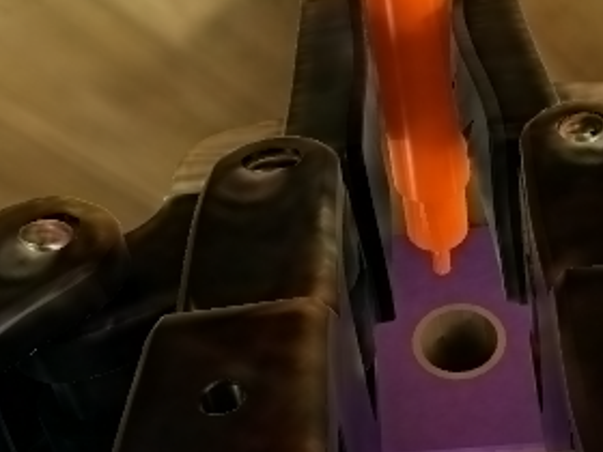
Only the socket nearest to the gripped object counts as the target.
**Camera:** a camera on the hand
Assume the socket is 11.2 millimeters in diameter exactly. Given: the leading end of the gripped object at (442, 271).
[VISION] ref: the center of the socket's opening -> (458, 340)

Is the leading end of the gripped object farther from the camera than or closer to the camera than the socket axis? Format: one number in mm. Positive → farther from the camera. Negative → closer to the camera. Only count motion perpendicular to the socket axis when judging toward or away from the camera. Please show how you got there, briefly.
Leading end at (442, 271), socket at (458, 340)
Gap along the axis ≈ 5.1 mm
Pushed straight in, it lands at (446, 294)
Its miss has a component of 47.1 px farther from the camera
Scale that way ≈ 5.38 px/mm
Offset = 47.1 / 5.38 = 8.8 mm
Final answer: 8.8
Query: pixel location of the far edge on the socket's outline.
(454, 309)
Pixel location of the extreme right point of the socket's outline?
(497, 334)
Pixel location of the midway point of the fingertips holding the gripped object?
(413, 55)
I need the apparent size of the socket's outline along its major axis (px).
78
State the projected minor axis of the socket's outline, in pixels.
62
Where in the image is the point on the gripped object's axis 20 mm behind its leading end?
(428, 175)
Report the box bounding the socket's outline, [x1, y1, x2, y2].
[420, 309, 498, 372]
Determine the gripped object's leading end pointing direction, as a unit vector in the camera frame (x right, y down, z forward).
[0.15, 0.76, 0.63]
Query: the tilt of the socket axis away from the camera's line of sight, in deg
38
